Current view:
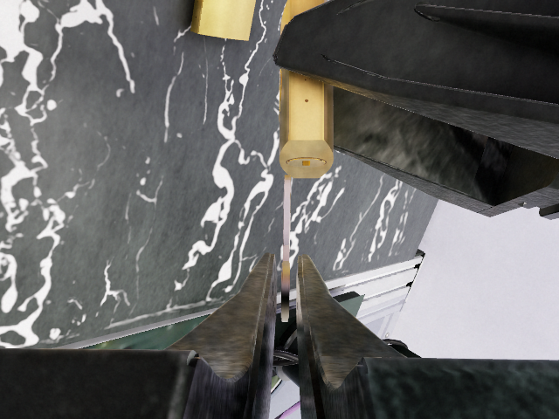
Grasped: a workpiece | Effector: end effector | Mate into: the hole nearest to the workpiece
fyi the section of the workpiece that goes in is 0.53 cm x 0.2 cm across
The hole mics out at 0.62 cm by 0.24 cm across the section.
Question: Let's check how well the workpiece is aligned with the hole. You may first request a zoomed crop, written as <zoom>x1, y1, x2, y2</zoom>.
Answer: <zoom>210, 130, 390, 310</zoom>
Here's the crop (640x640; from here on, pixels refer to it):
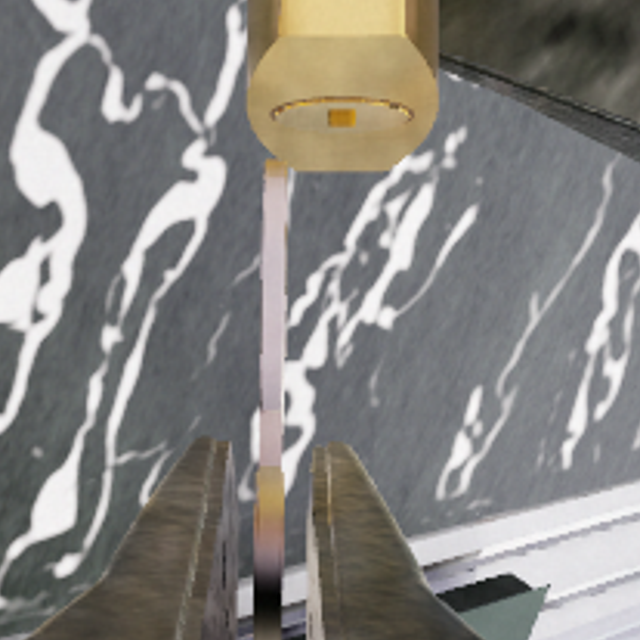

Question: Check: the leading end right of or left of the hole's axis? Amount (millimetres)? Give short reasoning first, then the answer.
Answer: Leading end at x=275, y=161, hole at x=341, y=117
Gap along the axis ≈ 3.6 mm
Pushed straight in, it lands at x=276, y=117
Its miss has a component of 65.6 px left
Scale that way ≈ 12.13 px/mm
Offset = 65.6 / 12.13 = 5.4 mm
Answer: left, 5.4 mm

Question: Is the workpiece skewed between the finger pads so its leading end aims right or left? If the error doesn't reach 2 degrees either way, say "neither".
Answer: neither

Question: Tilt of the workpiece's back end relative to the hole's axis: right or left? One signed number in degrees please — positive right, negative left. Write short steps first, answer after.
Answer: Leading end at x=275, y=161
30 mm back along its center line: x=269, y=531
If it were straight, that would be at x=273, y=531
The difference has a component of 3.7 px left
At about 12.51 px/mm, that's 3.7 / 12.51 = 0.3 mm
Its back end leans asin(0.3 / 30) = 1° that way, so its leading end points right
Answer: -1

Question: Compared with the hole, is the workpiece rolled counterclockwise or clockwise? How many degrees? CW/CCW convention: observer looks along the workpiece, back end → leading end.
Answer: clockwise, 1 degree
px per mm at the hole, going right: 12.1
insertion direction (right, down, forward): [0.01, -0.99, 0.13]
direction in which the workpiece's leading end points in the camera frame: [0.02, -0.99, 0.15]
